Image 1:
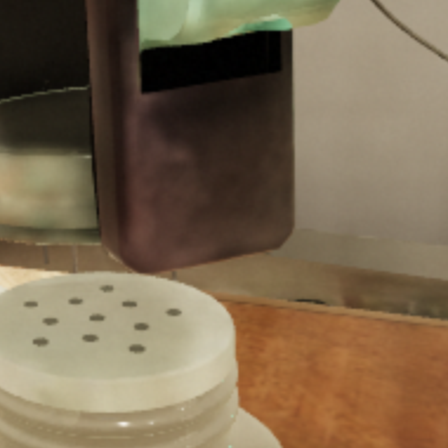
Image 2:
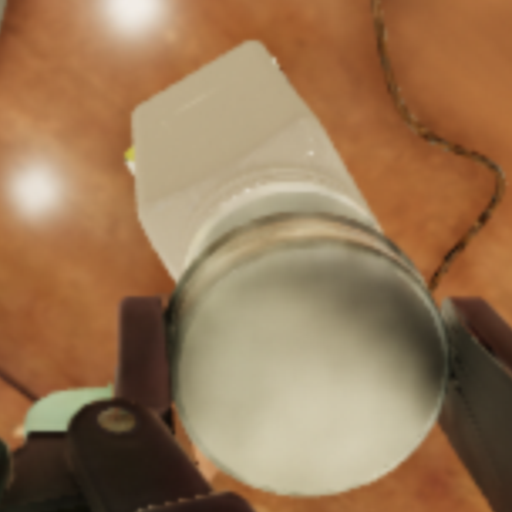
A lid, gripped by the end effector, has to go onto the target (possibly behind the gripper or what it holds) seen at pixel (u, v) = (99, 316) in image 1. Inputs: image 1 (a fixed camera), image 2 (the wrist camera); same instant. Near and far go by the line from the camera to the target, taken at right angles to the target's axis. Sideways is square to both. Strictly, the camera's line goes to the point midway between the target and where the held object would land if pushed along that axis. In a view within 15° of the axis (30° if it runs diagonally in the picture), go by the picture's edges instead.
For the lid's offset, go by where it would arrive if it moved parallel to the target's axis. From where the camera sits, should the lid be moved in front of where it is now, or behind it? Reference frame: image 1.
behind
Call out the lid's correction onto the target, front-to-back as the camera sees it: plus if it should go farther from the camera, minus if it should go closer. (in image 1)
+3 mm
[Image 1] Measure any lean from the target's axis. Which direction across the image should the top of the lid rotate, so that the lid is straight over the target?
Right
